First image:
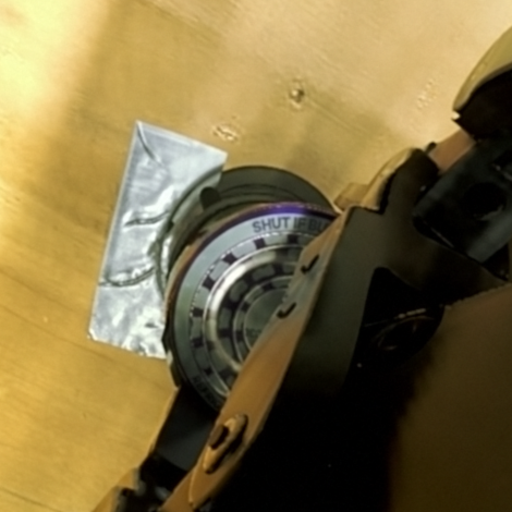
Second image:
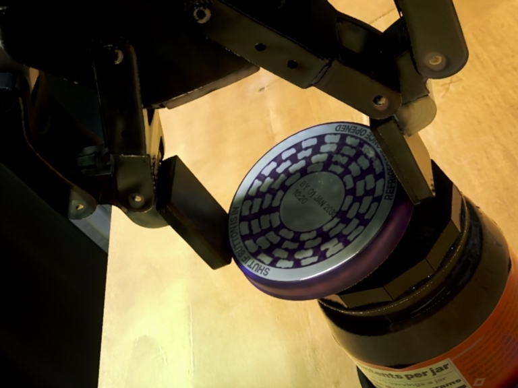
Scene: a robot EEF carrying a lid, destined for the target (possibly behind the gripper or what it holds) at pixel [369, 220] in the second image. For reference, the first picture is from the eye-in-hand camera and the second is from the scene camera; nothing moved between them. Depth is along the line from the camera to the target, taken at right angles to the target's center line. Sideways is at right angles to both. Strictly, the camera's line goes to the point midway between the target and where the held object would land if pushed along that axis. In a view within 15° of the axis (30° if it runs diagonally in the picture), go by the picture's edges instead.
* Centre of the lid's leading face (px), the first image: (290, 325)
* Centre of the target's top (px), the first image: (259, 344)
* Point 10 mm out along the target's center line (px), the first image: (259, 355)
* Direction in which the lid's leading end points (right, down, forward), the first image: [0.09, -0.30, 0.95]
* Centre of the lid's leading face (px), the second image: (321, 213)
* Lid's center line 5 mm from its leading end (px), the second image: (314, 205)
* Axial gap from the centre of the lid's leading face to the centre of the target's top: 10.0 mm
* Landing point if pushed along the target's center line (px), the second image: (335, 231)
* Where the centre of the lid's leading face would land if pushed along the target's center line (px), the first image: (287, 315)

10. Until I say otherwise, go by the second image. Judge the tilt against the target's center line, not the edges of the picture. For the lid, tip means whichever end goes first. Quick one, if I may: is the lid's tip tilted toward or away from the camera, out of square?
Away

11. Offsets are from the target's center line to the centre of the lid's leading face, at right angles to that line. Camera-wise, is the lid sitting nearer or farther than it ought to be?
farther

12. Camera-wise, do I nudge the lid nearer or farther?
nearer

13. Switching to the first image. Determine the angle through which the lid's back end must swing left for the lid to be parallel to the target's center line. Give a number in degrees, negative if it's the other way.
-7

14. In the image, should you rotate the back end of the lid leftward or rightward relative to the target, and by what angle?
Rightward, 7°

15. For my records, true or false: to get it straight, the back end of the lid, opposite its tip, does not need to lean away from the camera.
False

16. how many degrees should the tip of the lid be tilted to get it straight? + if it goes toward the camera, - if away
+4°
